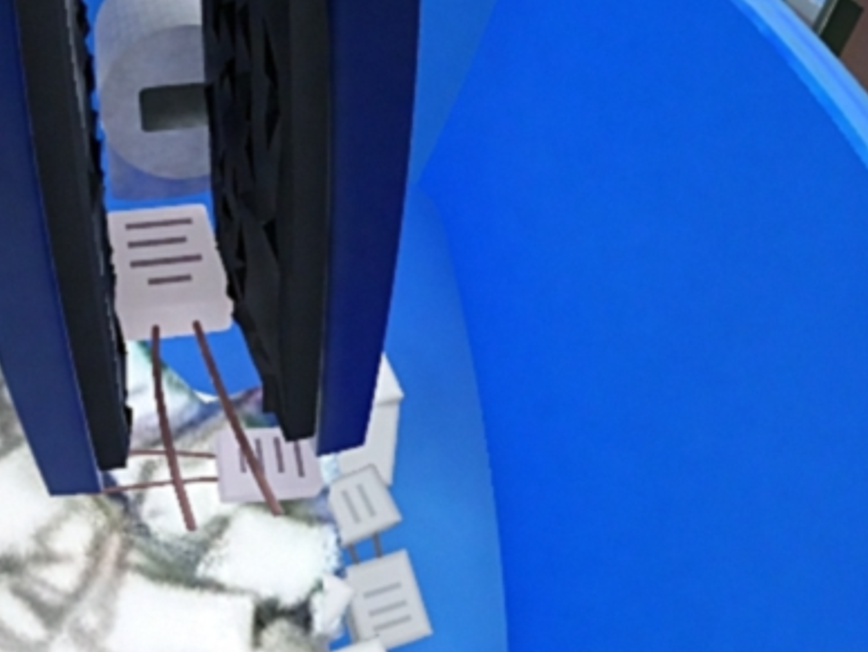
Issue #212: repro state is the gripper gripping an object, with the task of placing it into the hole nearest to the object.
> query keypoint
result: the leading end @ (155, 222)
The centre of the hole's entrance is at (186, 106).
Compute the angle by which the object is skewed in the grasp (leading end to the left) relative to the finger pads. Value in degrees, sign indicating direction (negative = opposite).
0
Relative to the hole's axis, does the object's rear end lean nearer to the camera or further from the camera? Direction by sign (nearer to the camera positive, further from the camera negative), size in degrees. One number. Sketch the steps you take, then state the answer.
Leading end at (155, 222)
30 mm back along its center line: (206, 473)
If it were straight, that would be at (205, 470)
The difference has a component of 3.5 px further from the camera
At about 6.22 px/mm, that's 3.5 / 6.22 = 0.6 mm
Its rear end leans asin(0.6 / 30) = 1° that way, so its leading end points nearer to the camera
Answer: -1
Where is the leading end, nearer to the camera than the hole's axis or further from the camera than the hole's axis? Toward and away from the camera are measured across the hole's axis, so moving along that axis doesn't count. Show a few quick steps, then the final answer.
Leading end at (155, 222), hole at (186, 106)
Gap along the axis ≈ 21.0 mm
Pushed straight in, it lands at (138, 127)
Its miss has a component of 8.3 px further from the camera
Scale that way ≈ 6.45 px/mm
Offset = 8.3 / 6.45 = 1.3 mm
Answer: Further
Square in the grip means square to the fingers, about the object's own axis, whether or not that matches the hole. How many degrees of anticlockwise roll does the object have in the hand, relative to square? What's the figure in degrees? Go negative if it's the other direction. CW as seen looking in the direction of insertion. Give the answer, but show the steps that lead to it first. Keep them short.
Across its leading end, its midline runs from (106, 226) to (204, 217)
Square in the fingers, that would run from (106, 227) to (204, 216)
So it's rolled about 2° clockwise
Answer: -2
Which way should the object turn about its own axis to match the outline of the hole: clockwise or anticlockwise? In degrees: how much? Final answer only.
1° anticlockwise
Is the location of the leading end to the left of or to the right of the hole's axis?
Left
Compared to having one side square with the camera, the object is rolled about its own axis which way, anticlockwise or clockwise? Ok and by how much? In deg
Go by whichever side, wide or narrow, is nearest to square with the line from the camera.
6° clockwise
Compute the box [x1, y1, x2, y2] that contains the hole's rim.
[138, 79, 233, 133]
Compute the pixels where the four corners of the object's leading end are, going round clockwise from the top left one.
(104, 209), (204, 200), (204, 233), (108, 242)
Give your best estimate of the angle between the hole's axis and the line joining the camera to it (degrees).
29
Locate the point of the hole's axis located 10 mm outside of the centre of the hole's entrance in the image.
(199, 144)
